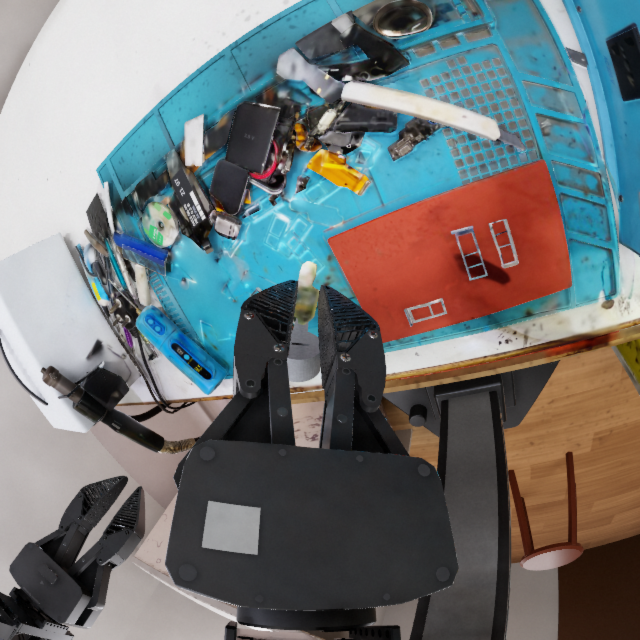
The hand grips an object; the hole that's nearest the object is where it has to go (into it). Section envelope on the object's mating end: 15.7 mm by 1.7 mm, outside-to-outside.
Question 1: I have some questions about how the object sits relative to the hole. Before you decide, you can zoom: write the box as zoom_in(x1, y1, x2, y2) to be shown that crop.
zoom_in(210, 250, 350, 390)
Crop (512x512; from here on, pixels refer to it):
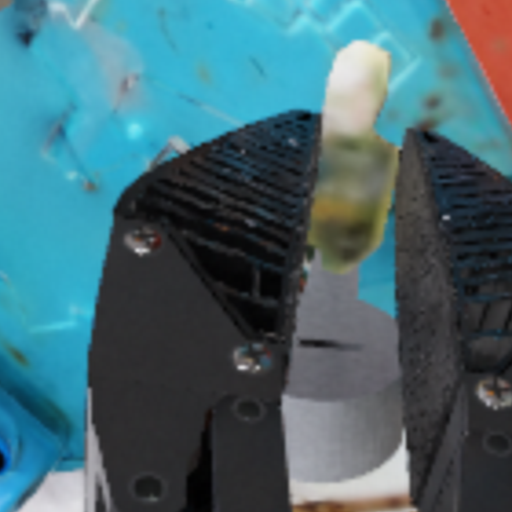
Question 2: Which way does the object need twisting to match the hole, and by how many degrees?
Clockwise, 6.6°
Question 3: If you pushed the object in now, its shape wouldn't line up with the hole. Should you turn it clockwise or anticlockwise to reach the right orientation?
Turn it clockwise.
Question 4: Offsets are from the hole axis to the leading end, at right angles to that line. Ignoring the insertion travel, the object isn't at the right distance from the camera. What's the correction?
Move it farther from the camera.
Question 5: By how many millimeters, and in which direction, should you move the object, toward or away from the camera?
3.4 mm away from the camera
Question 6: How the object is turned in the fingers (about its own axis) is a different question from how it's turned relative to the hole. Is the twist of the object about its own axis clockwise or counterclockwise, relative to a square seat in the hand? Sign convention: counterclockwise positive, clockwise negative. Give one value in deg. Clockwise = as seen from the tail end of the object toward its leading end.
+1.0
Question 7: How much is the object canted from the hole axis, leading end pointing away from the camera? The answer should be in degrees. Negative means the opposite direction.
-2.7
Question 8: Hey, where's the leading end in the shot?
[338, 273]
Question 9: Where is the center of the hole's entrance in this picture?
[321, 343]
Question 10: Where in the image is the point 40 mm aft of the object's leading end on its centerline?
[352, 69]
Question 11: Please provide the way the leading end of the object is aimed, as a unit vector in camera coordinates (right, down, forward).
[-0.09, 0.86, 0.50]
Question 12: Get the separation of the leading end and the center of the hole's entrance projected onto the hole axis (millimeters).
18.8 mm
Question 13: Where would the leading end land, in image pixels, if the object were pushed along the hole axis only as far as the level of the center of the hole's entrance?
[333, 355]
